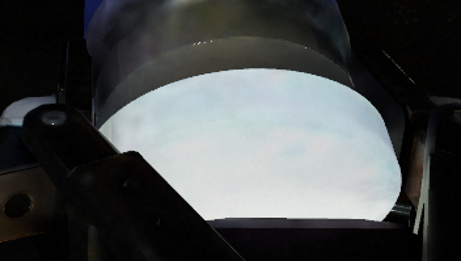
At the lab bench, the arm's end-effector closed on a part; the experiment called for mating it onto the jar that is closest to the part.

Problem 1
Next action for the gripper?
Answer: Tilt the part's rear end 3 degrees to the near side, pivoting on its leading end. Shift the part 4.7 mm to the near side. Then guide it straight on.

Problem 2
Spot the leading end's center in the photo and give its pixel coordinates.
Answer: (231, 162)

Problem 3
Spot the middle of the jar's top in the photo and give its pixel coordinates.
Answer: (225, 131)

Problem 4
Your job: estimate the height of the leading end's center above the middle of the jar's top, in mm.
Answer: 5.1 mm

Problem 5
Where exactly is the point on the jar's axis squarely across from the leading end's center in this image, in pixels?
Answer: (229, 150)

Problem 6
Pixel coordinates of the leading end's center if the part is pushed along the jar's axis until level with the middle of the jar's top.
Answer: (228, 143)

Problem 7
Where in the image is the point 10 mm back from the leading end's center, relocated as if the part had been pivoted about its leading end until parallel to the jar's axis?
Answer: (239, 202)
